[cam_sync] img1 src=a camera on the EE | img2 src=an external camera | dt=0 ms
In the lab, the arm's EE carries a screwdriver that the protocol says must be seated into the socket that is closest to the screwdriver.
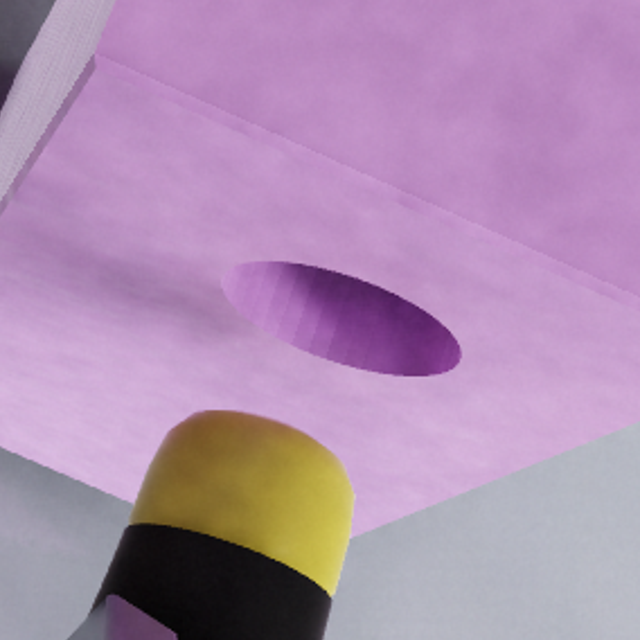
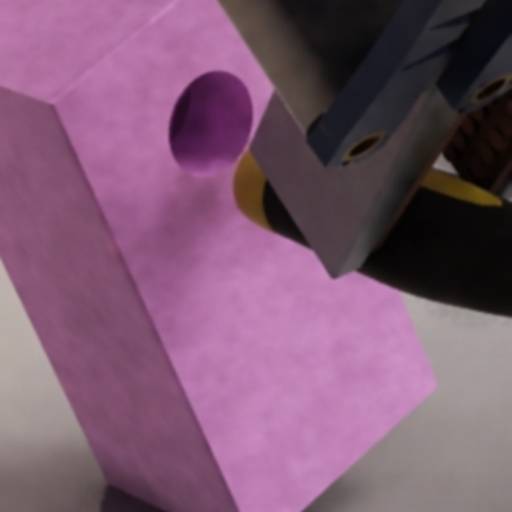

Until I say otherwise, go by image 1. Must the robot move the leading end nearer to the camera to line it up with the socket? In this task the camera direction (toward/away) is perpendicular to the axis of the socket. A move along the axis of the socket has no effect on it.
yes
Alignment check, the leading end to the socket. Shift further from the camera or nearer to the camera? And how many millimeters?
7.3 mm nearer
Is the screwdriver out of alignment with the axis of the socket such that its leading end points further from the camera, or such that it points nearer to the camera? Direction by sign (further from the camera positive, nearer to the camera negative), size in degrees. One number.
0
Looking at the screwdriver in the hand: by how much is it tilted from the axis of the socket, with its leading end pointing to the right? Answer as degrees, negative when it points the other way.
-1
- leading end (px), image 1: [271, 430]
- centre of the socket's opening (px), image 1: [339, 320]
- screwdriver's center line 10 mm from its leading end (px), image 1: [223, 578]
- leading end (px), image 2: [255, 175]
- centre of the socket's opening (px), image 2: [211, 124]
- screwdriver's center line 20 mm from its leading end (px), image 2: [352, 208]
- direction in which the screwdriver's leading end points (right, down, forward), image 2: [-0.60, -0.18, 0.78]
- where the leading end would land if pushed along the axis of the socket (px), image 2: [228, 166]
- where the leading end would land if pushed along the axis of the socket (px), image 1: [299, 347]
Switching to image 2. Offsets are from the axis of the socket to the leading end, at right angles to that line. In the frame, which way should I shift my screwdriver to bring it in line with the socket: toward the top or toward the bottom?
top
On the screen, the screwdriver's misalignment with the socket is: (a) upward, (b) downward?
(b) downward
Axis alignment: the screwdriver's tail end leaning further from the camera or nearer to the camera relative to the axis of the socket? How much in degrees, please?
0°
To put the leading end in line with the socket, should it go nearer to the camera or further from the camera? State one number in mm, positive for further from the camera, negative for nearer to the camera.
-5.8
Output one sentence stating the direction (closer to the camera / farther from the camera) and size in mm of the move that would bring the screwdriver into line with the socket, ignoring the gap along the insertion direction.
Move it 5.8 mm closer to the camera.
